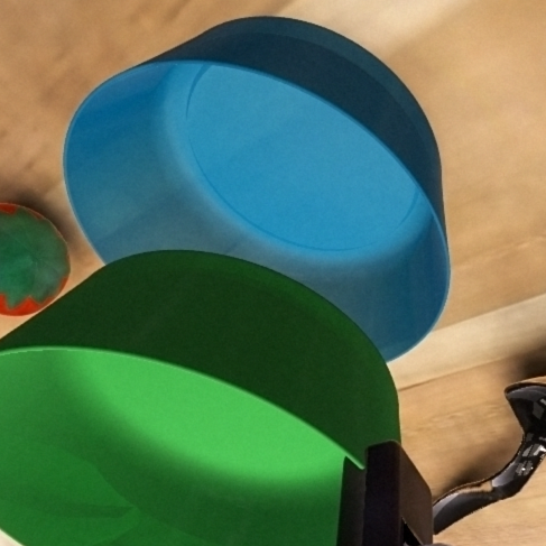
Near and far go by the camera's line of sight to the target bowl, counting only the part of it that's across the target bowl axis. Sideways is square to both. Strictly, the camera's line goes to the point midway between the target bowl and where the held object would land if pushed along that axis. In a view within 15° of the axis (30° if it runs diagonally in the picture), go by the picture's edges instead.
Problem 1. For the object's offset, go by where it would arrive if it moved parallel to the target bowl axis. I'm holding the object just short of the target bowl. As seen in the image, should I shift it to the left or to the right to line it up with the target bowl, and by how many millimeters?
To the left, 11.2 mm
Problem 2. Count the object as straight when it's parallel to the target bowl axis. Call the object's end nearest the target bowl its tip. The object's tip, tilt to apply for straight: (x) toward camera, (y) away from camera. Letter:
x
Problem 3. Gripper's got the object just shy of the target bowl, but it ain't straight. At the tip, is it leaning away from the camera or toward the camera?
Away
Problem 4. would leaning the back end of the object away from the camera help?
yes
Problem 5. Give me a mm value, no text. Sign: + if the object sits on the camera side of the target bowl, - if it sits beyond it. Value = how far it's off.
-12.1
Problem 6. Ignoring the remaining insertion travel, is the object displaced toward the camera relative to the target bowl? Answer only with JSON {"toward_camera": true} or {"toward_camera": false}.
{"toward_camera": false}
